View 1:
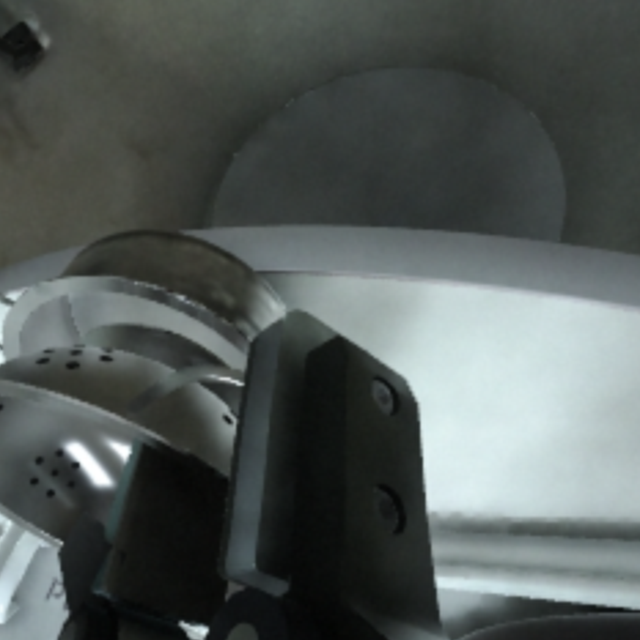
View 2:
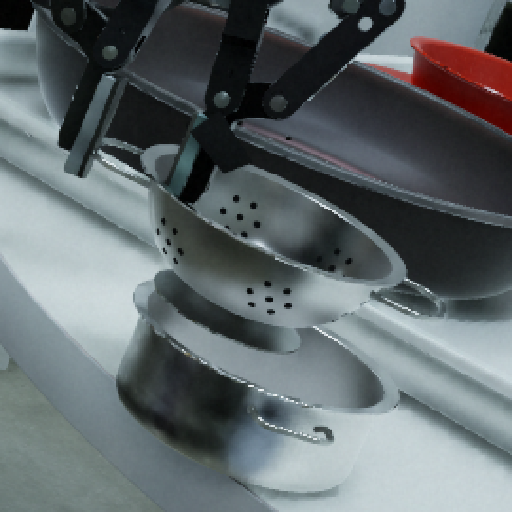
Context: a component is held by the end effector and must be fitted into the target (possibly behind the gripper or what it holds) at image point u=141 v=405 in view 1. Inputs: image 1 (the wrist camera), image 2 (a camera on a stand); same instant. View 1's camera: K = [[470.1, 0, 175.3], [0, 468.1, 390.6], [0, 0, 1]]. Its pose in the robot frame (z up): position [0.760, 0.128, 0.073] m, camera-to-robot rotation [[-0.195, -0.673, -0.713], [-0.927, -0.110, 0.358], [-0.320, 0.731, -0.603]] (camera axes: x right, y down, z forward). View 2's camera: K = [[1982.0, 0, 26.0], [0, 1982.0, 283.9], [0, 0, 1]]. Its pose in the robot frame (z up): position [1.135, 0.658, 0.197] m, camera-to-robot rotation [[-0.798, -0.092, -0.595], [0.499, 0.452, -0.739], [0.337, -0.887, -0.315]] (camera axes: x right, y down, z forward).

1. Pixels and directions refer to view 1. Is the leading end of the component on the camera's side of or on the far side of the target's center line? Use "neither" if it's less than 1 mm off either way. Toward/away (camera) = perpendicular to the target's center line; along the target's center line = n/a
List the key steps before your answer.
View 1: leading end at (162, 395), target at (141, 405)
View 2: leading end at (226, 312), target at (266, 342)
Let g be the gap along the axis, d the offset away from view 1's camera, and s the offset to the right in view 1
s ≈ 4.4 mm
In view 1 it looks -5.3 mm out along the axis: 0.83 g + 0.56 d - 0.01 s = -5.3
In view 2 it looks -17.2 mm across the axis (right is positive): 0.96 d - 0.29 s = -17.2
Solving: g = 4.9 mm, d = -16.6 mm
Answer: Camera's side

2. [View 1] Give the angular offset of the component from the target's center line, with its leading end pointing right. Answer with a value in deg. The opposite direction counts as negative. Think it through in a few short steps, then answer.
Leading end at (162, 395)
30 mm back along its center line: (119, 482)
If it were straight, that would be at (122, 481)
The difference has a component of 2.6 px left
At about 3.91 px/mm, that's 2.6 / 3.91 = 0.7 mm
Its rear end leans asin(0.7 / 30) = 1° that way, so its leading end points right
Answer: 1

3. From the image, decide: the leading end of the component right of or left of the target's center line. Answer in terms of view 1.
Right

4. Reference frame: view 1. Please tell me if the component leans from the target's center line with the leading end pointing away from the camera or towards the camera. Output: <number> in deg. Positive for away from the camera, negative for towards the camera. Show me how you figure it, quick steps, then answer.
Leading end at (162, 395)
30 mm back along its center line: (119, 482)
If it were straight, that would be at (122, 481)
The difference has a component of 2.5 px away from the camera
At about 1.65 px/mm, that's 2.5 / 1.65 = 1.5 mm
Its rear end leans asin(1.5 / 30) = 3° that way, so its leading end points towards the camera
Answer: -3
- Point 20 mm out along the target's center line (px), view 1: (117, 455)
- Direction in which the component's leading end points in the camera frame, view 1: [0.35, -0.75, 0.56]
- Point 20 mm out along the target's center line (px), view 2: (287, 292)
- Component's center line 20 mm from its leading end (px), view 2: (250, 263)
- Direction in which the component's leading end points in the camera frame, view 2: [-0.38, 0.86, 0.33]
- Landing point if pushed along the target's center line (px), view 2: (221, 324)
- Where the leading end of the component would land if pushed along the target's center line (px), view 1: (167, 383)

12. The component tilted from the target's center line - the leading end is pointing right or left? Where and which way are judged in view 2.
Left

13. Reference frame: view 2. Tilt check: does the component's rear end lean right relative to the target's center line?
Yes
